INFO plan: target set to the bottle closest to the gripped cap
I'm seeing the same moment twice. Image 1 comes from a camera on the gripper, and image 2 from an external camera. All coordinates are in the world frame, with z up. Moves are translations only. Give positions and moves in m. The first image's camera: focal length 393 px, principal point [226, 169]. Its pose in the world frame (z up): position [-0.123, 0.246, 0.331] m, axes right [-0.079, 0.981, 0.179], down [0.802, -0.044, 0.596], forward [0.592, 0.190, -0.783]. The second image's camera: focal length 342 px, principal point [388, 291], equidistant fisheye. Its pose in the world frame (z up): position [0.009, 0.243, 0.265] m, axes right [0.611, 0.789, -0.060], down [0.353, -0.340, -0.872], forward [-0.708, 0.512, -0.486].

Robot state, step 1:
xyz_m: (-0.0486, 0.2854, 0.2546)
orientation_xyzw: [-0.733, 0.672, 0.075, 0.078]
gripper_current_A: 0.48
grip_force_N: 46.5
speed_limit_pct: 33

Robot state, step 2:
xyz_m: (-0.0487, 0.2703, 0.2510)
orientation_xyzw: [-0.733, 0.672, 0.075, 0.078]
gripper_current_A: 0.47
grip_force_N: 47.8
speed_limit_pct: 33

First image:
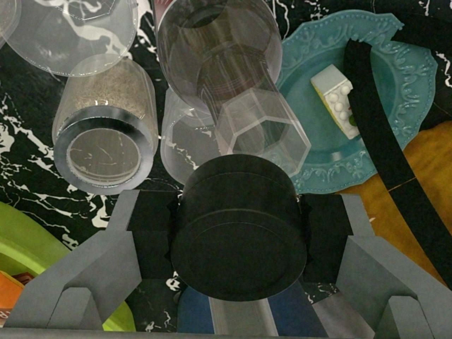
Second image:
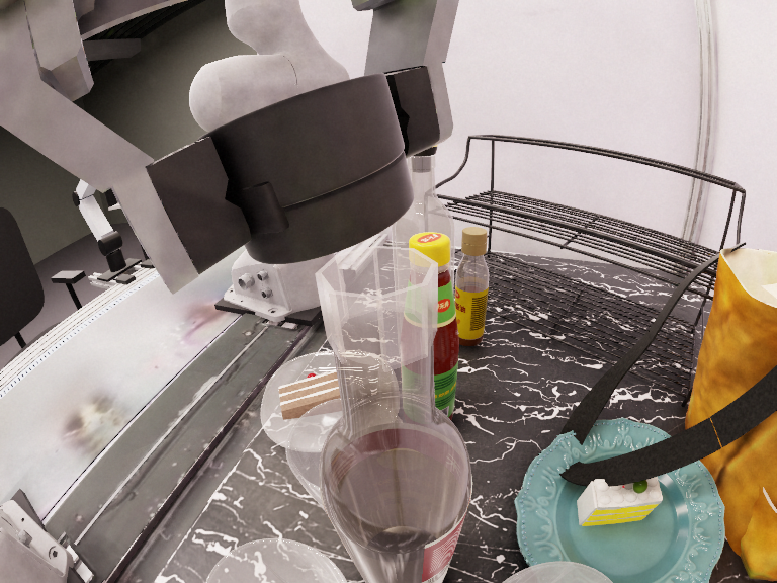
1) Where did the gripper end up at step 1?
(-0.0486, 0.2854, 0.2546)
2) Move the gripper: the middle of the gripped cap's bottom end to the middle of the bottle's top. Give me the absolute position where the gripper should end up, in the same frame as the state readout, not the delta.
(-0.0530, 0.2831, 0.2343)
